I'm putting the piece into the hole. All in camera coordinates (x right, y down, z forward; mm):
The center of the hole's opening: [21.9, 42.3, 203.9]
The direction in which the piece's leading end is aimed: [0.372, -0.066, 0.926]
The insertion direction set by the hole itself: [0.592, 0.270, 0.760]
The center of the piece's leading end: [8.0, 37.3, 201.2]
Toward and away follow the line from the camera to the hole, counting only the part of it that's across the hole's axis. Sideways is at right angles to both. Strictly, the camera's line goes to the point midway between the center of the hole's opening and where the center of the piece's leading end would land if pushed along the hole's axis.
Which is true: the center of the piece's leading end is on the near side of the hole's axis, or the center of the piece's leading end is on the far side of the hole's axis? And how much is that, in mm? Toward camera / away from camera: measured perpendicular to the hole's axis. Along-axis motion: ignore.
9.4 mm to the far side
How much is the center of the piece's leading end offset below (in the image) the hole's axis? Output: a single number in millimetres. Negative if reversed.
-1.4
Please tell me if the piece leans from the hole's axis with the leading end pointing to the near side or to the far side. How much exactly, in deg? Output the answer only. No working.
18° to the far side
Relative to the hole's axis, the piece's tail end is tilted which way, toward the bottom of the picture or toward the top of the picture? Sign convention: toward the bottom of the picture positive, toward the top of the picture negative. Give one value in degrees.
+18
